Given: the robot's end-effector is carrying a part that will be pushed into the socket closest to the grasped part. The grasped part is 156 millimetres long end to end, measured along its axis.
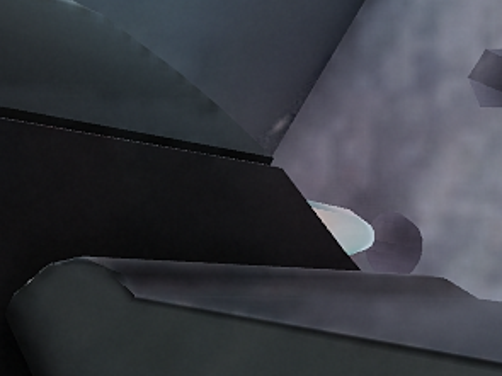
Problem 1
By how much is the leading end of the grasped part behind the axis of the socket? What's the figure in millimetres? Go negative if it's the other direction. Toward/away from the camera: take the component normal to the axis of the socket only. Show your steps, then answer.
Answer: Leading end at (364, 236), socket at (393, 244)
Gap along the axis ≈ 4.5 mm
Pushed straight in, it lands at (381, 239)
Its miss has a component of 12.3 px away from the viewer
Scale that way ≈ 5.2 px/mm
Offset = 12.3 / 5.2 = 2.4 mm
So: 2.4

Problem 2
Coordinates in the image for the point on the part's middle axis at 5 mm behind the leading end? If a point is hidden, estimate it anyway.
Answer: (344, 232)

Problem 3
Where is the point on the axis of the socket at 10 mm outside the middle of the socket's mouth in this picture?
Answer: (355, 237)

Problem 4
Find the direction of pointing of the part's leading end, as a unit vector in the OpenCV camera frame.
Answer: [0.78, 0.29, 0.55]

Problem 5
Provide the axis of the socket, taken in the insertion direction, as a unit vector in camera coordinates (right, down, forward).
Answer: [0.74, 0.30, 0.61]
